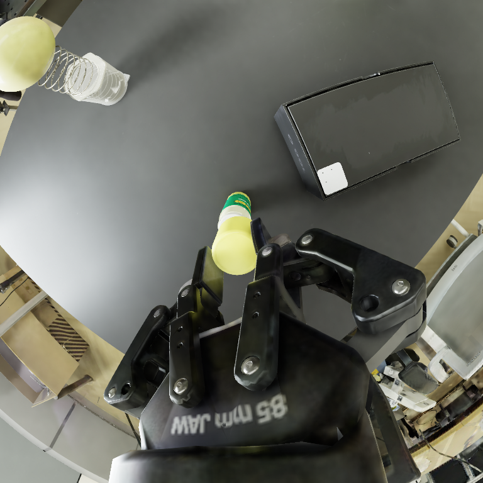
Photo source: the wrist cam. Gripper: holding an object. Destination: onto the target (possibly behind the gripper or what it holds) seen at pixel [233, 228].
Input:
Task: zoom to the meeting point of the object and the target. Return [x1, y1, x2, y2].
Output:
[190, 190, 290, 290]
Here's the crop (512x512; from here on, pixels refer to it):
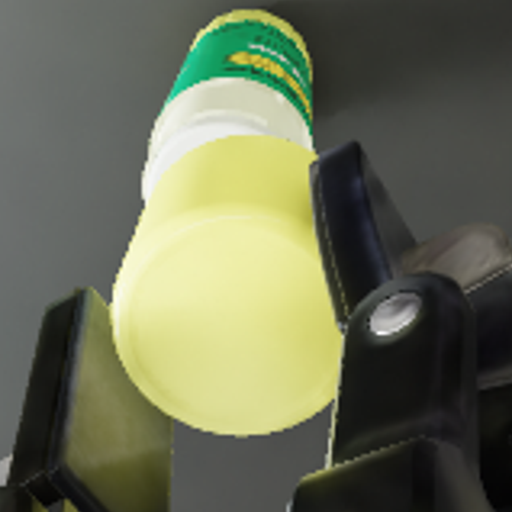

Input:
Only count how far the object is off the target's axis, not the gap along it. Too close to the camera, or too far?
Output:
Too close.

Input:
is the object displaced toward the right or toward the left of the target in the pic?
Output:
toward the right

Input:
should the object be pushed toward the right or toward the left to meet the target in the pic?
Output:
toward the left

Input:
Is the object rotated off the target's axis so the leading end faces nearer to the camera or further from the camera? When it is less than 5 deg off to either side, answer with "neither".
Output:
neither

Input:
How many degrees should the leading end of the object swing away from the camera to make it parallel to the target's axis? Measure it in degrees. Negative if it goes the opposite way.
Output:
+3
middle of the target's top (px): (222, 197)
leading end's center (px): (251, 239)
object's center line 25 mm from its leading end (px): (239, 314)
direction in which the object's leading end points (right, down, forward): [0.05, -0.38, 0.92]
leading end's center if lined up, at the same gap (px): (211, 255)
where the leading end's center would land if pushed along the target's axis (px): (258, 184)
